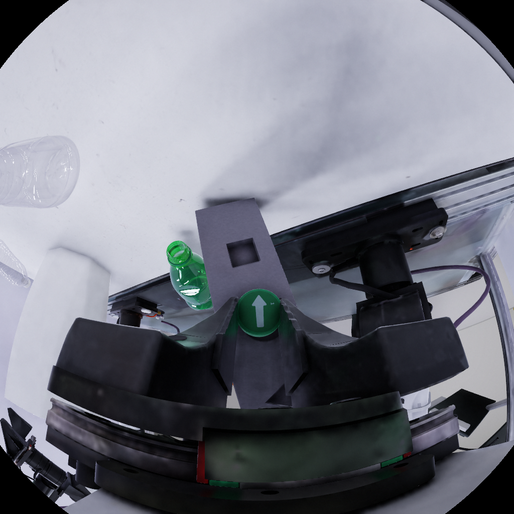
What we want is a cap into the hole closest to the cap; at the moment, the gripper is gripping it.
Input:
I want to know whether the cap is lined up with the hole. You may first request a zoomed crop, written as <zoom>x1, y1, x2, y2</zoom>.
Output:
<zoom>190, 270, 300, 380</zoom>
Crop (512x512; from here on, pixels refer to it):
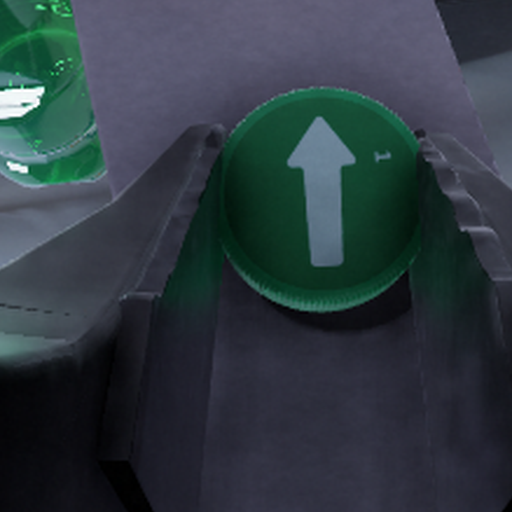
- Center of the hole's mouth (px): (342, 226)
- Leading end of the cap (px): (320, 207)
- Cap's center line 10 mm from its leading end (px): (322, 195)
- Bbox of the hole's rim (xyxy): [234, 125, 448, 332]
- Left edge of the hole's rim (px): (234, 225)
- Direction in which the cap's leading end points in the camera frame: [-0.02, 0.41, 0.91]
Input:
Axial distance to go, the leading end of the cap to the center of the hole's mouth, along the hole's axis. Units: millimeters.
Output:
Hard to tell from nearly end-on: roughly 12 to 29 mm. A side view would settle it.
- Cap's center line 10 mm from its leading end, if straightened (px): (321, 188)
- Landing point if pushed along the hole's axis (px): (318, 234)
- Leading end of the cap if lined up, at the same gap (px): (347, 199)
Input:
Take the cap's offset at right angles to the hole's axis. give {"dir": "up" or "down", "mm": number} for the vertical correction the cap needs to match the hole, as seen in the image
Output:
{"dir": "up", "mm": 1.2}
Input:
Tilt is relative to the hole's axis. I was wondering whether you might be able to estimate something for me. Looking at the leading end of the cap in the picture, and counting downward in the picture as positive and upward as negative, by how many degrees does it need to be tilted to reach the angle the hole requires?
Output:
+6°
